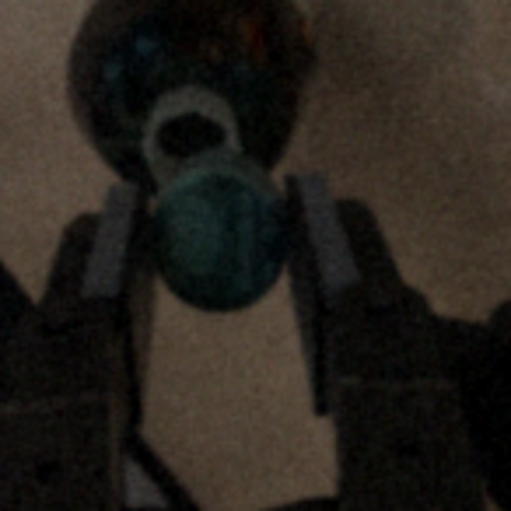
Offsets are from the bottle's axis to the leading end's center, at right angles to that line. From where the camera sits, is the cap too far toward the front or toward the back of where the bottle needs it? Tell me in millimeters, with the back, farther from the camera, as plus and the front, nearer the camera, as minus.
+3.2 mm
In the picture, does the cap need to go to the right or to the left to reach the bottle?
It needs to go to the left.
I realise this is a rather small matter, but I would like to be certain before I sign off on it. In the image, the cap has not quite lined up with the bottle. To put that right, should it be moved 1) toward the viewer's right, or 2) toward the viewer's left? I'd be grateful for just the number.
2
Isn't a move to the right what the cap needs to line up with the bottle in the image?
No
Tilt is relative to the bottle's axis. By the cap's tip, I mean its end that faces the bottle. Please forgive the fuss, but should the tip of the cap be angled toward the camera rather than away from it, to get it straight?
Yes
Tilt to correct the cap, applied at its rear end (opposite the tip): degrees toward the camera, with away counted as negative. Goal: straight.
-12°
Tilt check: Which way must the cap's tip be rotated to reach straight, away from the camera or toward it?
The tip must be rotated 12° toward the camera.
